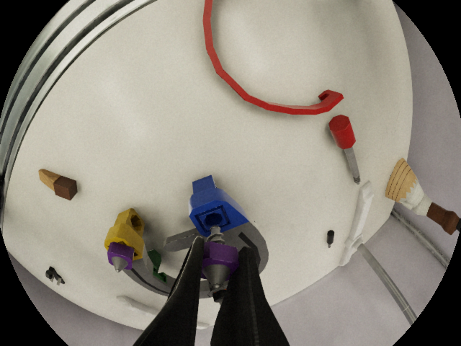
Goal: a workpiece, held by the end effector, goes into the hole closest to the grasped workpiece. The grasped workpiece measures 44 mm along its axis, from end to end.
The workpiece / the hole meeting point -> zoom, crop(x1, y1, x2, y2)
crop(160, 170, 260, 270)
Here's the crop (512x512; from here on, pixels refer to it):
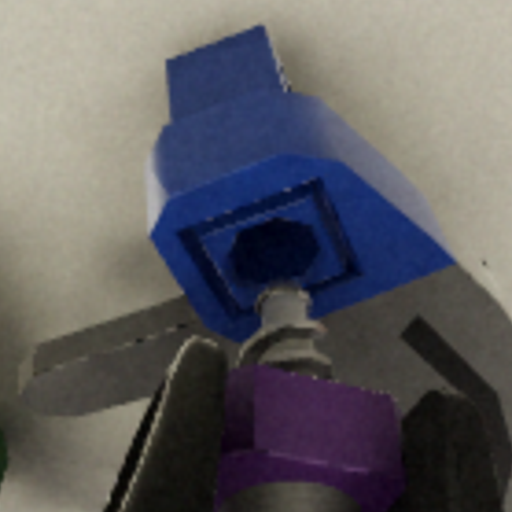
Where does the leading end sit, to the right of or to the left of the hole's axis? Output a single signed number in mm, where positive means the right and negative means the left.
-0.1
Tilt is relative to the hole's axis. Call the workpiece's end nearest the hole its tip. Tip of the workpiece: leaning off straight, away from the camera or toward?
Away
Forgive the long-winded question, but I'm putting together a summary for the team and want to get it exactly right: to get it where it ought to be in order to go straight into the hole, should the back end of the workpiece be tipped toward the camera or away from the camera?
Away
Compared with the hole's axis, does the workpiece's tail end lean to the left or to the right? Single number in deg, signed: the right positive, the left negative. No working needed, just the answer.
-9
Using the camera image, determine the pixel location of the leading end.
(283, 291)
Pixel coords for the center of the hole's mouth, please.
(275, 256)
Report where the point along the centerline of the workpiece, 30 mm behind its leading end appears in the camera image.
(288, 485)
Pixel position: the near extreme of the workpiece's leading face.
(279, 273)
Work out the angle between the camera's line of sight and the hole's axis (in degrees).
44 degrees
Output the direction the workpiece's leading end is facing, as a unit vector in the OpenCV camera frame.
[-0.09, -0.42, 0.90]
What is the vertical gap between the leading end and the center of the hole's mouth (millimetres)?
6.8 mm
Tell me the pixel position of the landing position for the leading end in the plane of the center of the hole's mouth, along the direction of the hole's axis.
(274, 255)
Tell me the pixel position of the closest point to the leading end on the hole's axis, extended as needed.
(283, 292)
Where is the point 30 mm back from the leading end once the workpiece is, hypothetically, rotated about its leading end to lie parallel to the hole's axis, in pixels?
(334, 486)
